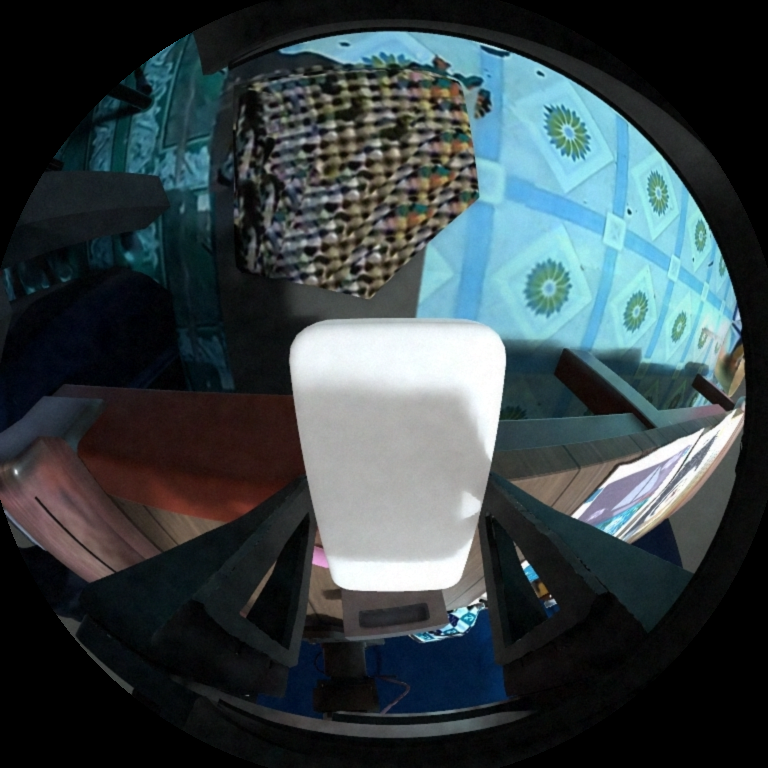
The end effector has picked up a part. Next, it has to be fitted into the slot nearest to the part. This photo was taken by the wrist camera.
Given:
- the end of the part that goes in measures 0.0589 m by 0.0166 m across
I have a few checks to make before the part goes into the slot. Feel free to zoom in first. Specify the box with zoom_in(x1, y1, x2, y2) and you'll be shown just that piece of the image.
zoom_in(220, 250, 640, 670)
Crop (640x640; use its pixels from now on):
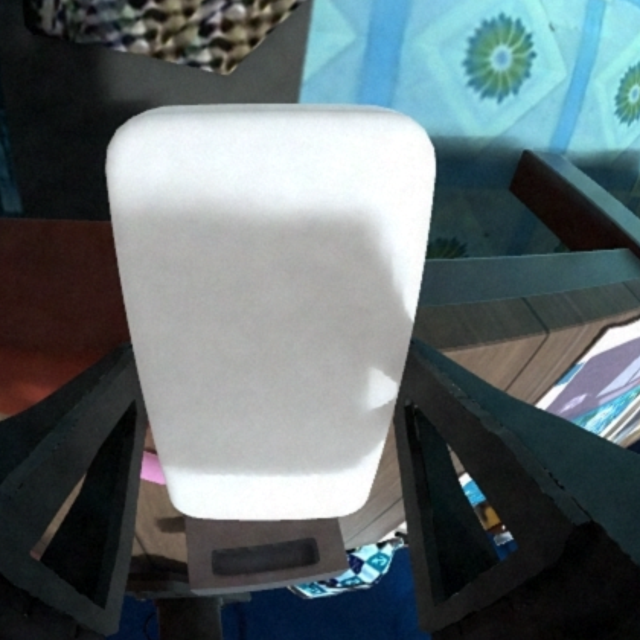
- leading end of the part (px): (269, 502)
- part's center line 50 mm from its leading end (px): (272, 399)
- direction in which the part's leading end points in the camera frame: [0.02, 0.94, 0.33]
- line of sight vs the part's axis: 30°

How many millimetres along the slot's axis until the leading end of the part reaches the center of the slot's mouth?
Can't tell exactly when looking along the axis: roughly 98 to 125 mm. A look from the side would help.
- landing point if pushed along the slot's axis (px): (265, 559)

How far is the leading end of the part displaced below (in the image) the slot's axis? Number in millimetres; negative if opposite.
0.6

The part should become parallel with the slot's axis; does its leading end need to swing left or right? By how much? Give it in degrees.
0°

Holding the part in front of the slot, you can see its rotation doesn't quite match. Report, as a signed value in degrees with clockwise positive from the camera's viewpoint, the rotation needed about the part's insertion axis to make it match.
-8 degrees

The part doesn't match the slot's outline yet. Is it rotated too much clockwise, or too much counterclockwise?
It's rotated too much clockwise.

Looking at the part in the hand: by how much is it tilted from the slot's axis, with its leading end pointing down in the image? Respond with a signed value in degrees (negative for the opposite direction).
13

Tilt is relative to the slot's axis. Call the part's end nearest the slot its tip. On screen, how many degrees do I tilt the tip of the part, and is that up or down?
13°, up
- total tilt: 13°
